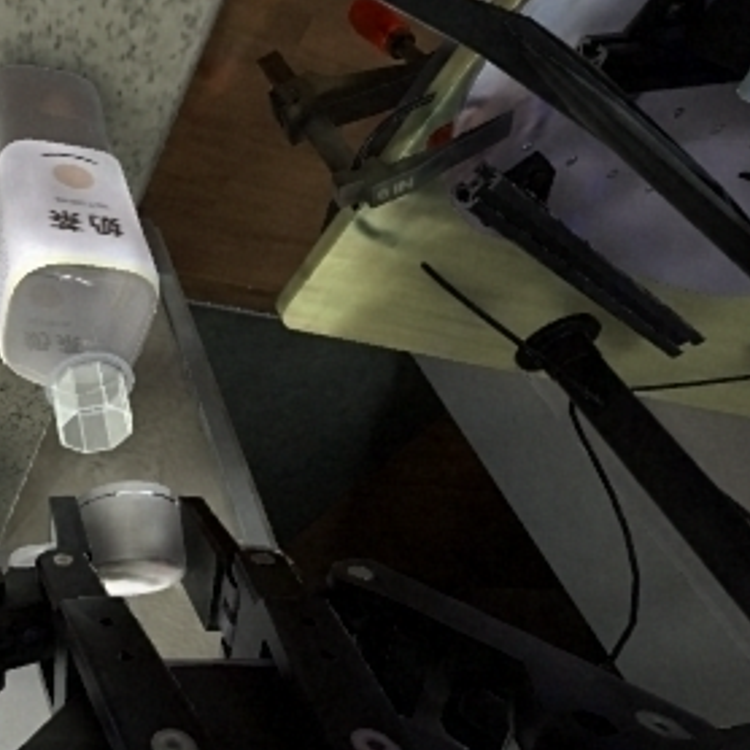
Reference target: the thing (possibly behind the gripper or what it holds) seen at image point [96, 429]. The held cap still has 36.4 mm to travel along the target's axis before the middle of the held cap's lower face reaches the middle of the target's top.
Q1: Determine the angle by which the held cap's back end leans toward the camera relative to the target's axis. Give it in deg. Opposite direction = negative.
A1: -7
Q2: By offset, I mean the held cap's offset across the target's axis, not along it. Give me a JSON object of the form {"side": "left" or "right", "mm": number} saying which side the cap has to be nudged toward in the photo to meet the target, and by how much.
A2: {"side": "left", "mm": 4.0}
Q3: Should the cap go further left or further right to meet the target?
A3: left
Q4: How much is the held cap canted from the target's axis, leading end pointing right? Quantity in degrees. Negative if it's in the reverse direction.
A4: 6
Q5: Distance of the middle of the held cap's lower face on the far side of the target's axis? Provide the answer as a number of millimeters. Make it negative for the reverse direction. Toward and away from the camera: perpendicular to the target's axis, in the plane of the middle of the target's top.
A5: -8.8
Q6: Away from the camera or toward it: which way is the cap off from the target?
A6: toward
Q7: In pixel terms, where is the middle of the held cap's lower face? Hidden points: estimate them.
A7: (124, 505)
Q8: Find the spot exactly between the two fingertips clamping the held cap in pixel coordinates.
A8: (121, 526)
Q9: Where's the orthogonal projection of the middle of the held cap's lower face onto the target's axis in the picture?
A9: (113, 522)
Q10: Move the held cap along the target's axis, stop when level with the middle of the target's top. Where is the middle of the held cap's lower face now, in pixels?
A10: (104, 410)
